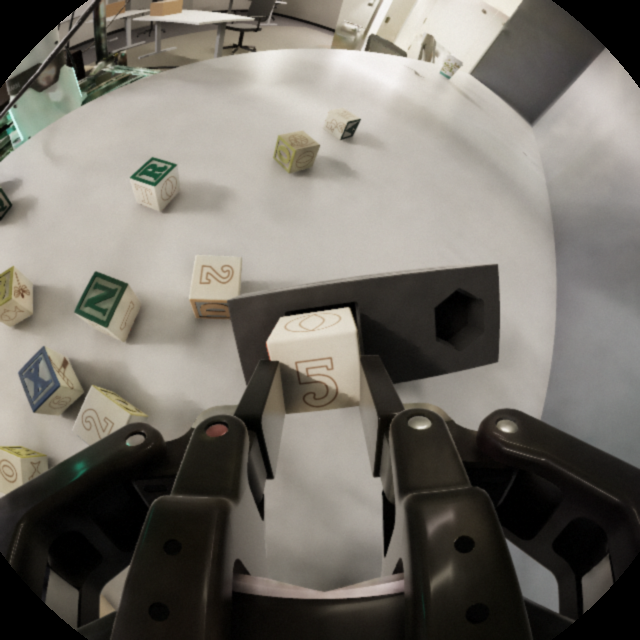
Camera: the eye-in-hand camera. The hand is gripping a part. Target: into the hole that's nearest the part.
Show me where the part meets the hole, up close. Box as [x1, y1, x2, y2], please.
[250, 260, 410, 420]
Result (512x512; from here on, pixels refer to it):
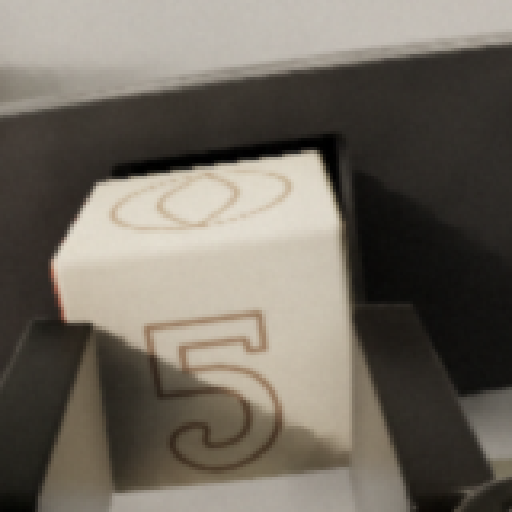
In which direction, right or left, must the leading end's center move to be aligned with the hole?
right
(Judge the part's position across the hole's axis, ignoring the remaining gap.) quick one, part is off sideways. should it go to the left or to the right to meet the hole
to the right
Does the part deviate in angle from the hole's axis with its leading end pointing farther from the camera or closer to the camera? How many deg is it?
closer, 4 degrees
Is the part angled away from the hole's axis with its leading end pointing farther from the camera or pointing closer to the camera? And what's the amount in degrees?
closer, 4 degrees
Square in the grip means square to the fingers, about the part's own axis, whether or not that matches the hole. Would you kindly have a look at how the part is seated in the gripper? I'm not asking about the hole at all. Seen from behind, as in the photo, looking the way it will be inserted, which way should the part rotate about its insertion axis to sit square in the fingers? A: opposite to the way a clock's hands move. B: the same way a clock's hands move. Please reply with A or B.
B
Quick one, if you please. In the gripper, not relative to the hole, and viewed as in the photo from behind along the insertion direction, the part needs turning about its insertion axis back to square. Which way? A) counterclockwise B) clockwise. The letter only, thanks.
B
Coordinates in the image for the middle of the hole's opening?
(243, 259)
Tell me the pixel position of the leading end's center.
(224, 268)
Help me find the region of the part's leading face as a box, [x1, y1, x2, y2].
[94, 148, 346, 375]
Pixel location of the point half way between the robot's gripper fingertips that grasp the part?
(225, 396)
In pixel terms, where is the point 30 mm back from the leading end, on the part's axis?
(216, 372)
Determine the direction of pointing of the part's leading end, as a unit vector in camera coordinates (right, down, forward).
[0.03, -0.29, 0.96]
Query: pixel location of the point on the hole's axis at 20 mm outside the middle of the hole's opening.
(243, 307)
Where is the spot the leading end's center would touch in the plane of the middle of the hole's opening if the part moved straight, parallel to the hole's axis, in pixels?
(224, 261)
